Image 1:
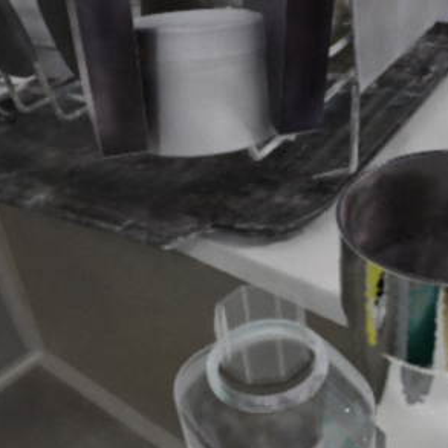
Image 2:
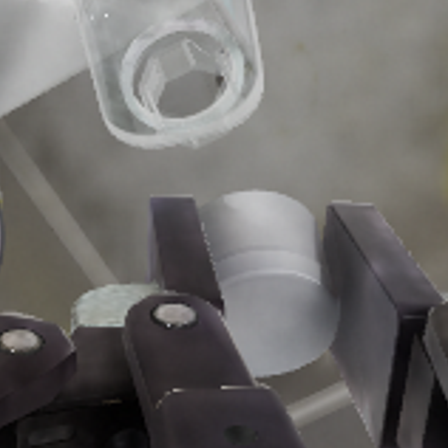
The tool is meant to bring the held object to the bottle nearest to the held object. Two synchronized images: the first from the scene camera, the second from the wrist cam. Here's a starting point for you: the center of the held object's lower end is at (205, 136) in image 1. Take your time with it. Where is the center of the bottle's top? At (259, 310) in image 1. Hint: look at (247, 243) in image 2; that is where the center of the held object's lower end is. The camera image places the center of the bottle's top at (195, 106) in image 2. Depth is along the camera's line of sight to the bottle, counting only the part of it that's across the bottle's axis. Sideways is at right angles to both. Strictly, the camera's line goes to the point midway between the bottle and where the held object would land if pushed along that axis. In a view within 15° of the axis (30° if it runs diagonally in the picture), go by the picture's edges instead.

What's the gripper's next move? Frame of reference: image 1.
Tilt the held object's rear end 3° to the left and 10° nearer to the camera, pivoting on its leading end. Shift the held object 0.005 m to the right and 0.008 m nearer to the camera. Then push it straight on.
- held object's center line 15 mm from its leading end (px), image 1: (194, 43)
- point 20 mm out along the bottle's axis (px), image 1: (247, 221)
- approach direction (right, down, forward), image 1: [0.08, 0.79, 0.61]
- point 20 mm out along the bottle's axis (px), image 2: (217, 158)
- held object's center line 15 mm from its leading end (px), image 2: (260, 309)
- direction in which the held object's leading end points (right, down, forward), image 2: [0.02, -0.63, 0.77]
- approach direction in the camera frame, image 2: [-0.06, -0.50, 0.86]
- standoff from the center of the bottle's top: 0.033 m
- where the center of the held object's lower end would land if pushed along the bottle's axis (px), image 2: (207, 148)
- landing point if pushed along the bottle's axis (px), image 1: (231, 287)
